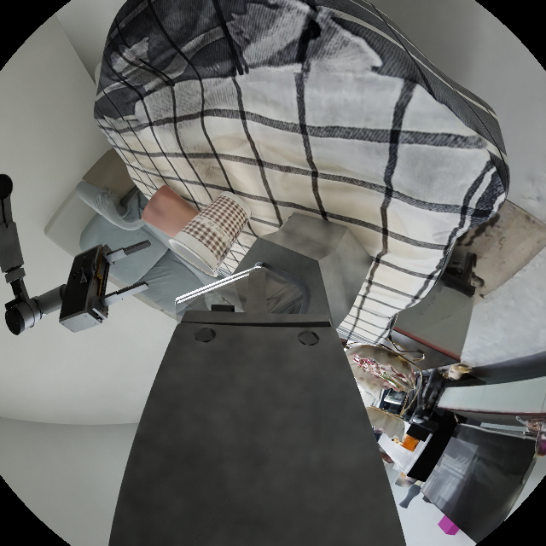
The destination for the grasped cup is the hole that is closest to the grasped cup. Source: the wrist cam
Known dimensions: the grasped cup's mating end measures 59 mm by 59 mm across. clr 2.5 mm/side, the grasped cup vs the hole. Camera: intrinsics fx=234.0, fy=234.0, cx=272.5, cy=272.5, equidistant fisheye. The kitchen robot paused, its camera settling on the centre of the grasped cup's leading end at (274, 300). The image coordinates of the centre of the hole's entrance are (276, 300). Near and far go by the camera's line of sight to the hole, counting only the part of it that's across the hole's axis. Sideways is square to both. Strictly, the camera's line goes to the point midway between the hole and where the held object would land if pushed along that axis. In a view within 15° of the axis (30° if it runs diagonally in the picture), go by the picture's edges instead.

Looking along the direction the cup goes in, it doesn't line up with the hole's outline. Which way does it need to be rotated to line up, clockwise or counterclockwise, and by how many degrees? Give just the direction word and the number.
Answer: counterclockwise 3.2
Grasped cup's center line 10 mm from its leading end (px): (267, 305)
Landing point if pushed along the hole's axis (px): (276, 299)
